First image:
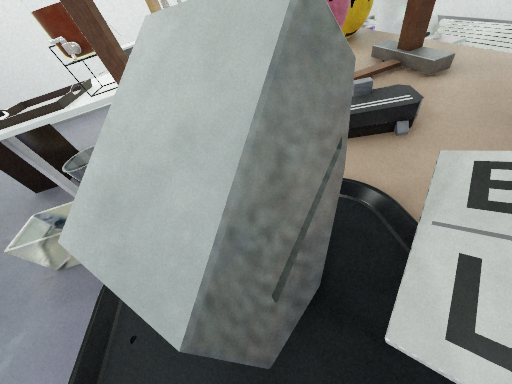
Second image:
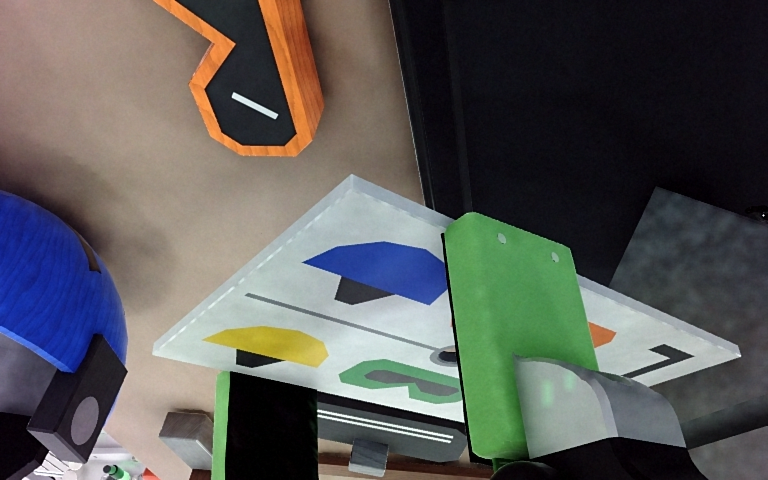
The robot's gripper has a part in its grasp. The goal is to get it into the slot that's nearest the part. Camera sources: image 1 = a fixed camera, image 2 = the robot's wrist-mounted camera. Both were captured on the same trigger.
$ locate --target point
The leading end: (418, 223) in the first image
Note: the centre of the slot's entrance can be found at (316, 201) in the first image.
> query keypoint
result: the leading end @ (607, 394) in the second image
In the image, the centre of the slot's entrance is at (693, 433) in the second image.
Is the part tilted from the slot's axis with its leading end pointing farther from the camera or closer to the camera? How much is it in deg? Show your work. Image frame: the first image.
If it were straight, the part would be seen about 101° from end-on
It's seen about 86° from end-on
Its back end leans 101 - 86 = 15° closer to the camera, so its leading end points farther from the camera
So: 15° farther
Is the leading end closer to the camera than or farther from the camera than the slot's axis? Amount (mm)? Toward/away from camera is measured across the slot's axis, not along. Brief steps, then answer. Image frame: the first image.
The first image: leading end at (418, 223), slot at (316, 201)
The second image: leading end at (607, 394), slot at (693, 433)
Let g be the gap along the axis, d the offset away from the first image's camera, and s the offset downward in the first image
s ≈ -0.6 mm
In the first image it looks 31.1 mm out along the axis: 0.98 g + 0.21 d = 31.1
In the second image it looks 21.9 mm out along the axis: 0.68 g + 0.71 d - 0.18 s = 21.9
Solving: g = 31.7 mm, d = 0.4 mm
So: 0.4 mm farther
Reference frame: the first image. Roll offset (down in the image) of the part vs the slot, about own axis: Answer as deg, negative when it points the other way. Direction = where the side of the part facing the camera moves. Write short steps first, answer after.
Across its leading end, its midline runs from (384, 339) to (439, 153)
Matched to the slot, that would run from (384, 339) to (439, 153)
So it's rolled about 0°
So: 0
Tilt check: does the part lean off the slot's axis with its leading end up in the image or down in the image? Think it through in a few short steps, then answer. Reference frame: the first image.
Leading end at (418, 223)
10 mm back along its center line: (464, 232)
If it were straight, that would be at (462, 233)
The difference has a component of 1.2 px up in the image
At about 3.55 px/mm, that's 1.2 / 3.55 = 0.3 mm
Its back end leans asin(0.3 / 10) = 2° that way, so its leading end points down in the image
So: Down
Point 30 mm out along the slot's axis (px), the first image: (412, 223)
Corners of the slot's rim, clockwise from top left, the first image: (342, 134), (341, 149), (276, 304), (271, 296)
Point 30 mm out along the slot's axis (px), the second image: (614, 395)
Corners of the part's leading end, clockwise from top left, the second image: (507, 422), (736, 344), (740, 357), (509, 432)
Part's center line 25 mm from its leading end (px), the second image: (546, 376)
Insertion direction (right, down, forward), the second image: [0.85, 0.43, 0.31]
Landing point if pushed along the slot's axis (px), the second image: (691, 434)
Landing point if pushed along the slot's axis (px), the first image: (317, 199)
